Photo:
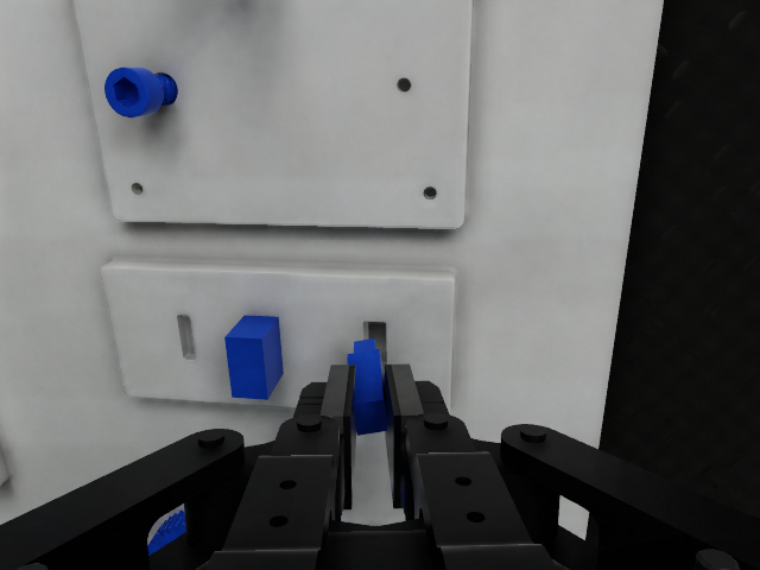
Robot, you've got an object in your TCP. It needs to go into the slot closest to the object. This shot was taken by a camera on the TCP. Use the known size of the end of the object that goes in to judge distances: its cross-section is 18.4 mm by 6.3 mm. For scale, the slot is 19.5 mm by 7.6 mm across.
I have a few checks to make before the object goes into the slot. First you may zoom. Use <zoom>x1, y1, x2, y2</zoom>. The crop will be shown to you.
<zoom>300, 290, 450, 440</zoom>
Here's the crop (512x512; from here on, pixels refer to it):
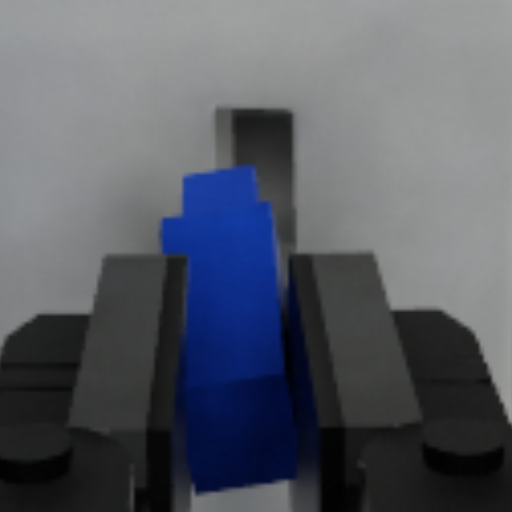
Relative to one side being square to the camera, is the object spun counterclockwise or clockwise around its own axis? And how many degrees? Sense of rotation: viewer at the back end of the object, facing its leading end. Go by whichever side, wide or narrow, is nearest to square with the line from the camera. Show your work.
Across its leading end, its midline runs from (201, 266) to (271, 255)
Square to the camera, that would run from (200, 261) to (271, 260)
So it's rolled about 9° counterclockwise
Final answer: 9° counterclockwise
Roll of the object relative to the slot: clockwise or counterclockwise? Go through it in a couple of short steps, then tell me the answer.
Across its leading end, its midline runs from (201, 266) to (271, 255)
Matched to the slot, that would run from (200, 261) to (271, 259)
So it's rolled about 9° counterclockwise
Final answer: counterclockwise
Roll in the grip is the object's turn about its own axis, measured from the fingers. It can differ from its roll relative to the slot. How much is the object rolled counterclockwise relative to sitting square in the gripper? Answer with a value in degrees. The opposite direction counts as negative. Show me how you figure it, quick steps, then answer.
Across its leading end, its midline runs from (201, 266) to (271, 255)
Square in the fingers, that would run from (200, 261) to (271, 260)
So it's rolled about 10° counterclockwise
Final answer: 10
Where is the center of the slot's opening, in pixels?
(255, 202)
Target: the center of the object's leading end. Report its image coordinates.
(236, 260)
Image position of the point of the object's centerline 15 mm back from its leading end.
(237, 351)
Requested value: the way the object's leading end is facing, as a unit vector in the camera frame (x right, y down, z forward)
[-0.03, -0.37, 0.93]
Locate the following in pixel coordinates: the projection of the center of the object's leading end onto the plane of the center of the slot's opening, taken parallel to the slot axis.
(256, 201)
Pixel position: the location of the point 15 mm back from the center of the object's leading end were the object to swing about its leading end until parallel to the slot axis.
(207, 349)
